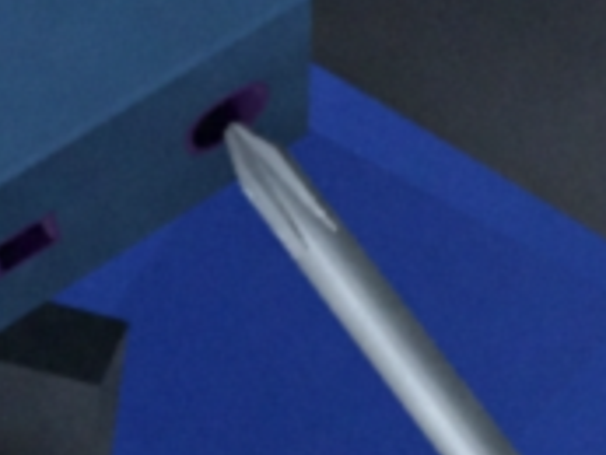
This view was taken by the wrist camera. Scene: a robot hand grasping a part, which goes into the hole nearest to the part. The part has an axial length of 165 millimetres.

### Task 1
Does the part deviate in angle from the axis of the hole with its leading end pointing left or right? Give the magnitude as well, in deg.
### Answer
2° right
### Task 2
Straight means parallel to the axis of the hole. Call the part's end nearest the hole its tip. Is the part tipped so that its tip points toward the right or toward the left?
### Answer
Its tip points toward the right.
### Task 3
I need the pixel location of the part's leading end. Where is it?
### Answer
(233, 127)
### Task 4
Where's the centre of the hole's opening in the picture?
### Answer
(227, 119)
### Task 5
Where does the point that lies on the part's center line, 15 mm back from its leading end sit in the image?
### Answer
(358, 294)
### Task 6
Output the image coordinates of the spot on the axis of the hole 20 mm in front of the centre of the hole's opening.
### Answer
(405, 335)
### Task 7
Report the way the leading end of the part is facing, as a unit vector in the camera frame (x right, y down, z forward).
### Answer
[-0.61, -0.78, 0.15]
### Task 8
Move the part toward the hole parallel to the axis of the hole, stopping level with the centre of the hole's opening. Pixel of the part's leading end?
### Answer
(224, 116)
